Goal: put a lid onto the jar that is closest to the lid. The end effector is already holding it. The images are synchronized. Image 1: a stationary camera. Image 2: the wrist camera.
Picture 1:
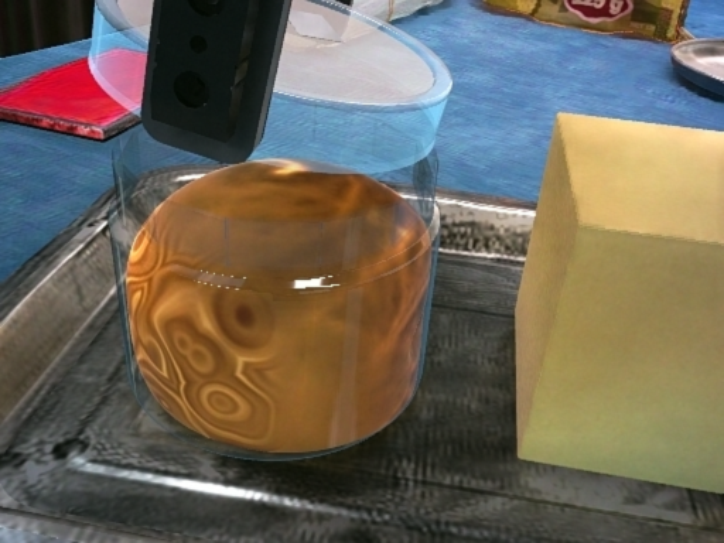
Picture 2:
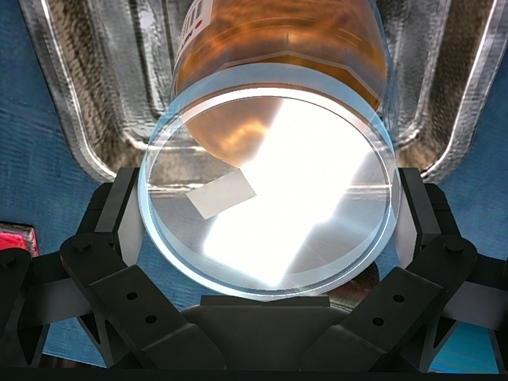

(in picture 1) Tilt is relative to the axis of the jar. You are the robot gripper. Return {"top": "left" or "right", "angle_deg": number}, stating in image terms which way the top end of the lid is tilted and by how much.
{"top": "right", "angle_deg": 12}

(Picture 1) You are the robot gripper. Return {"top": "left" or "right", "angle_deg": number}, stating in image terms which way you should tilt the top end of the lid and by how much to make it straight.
{"top": "left", "angle_deg": 12}

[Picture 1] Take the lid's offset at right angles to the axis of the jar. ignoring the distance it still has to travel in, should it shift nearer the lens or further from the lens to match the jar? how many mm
nearer the lens, 5.2 mm

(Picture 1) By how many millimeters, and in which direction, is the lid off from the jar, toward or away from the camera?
5.2 mm away from the camera

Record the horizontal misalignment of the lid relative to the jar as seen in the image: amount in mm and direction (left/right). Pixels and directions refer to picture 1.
1.7 mm left

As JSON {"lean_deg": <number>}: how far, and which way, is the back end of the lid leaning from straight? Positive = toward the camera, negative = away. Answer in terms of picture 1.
{"lean_deg": 2}

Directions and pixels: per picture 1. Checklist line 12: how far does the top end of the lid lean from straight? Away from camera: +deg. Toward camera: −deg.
-2°
